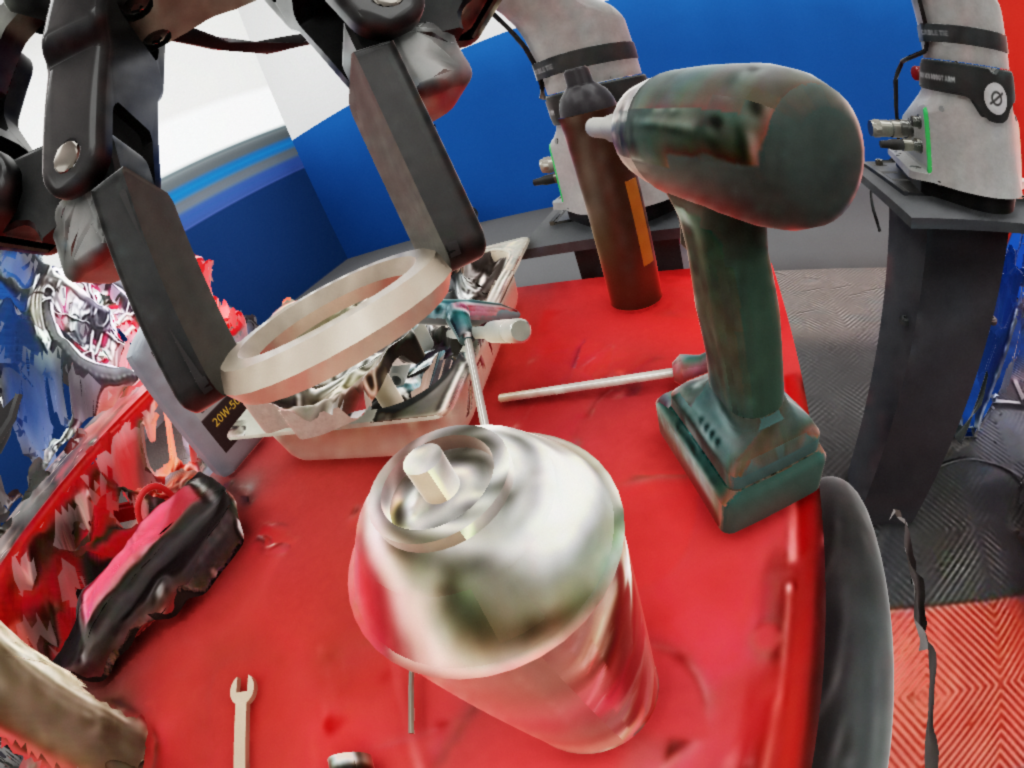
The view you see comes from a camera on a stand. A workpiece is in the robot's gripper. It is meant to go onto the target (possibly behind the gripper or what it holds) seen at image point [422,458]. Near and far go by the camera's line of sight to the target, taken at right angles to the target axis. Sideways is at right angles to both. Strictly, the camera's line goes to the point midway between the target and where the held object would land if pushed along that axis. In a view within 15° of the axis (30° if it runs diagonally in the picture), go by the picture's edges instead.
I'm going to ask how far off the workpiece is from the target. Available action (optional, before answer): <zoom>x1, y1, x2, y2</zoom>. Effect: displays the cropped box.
<zoom>230, 170, 540, 480</zoom>
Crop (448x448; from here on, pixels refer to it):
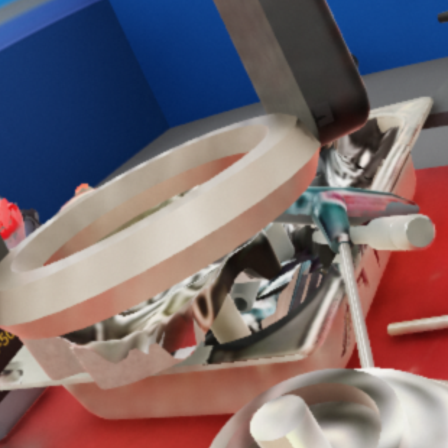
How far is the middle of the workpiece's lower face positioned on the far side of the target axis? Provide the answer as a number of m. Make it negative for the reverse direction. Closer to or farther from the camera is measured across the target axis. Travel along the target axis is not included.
0.0028
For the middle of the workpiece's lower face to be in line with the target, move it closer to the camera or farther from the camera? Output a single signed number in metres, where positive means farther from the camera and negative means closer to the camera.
-0.0028
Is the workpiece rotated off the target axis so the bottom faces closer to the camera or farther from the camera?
closer
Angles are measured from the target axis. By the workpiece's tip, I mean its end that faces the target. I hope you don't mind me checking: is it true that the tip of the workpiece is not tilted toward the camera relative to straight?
No
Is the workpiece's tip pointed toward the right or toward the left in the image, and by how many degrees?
Toward the left, 2°
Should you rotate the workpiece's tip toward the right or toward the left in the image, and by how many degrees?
Toward the right, 2°
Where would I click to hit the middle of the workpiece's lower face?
(158, 234)
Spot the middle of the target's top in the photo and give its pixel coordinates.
(277, 417)
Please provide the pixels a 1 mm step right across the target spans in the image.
7.8
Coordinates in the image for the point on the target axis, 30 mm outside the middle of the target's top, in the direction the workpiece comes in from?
(158, 218)
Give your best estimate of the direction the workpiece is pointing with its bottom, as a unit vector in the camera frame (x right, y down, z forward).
[0.33, 0.81, 0.48]
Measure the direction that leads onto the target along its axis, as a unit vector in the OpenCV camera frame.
[0.32, 0.77, 0.55]
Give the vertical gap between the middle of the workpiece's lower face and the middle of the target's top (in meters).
0.0276 m
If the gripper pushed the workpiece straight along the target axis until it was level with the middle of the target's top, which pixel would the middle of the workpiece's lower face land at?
(265, 410)
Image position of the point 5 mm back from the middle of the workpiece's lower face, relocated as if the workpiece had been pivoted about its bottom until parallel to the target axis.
(136, 196)
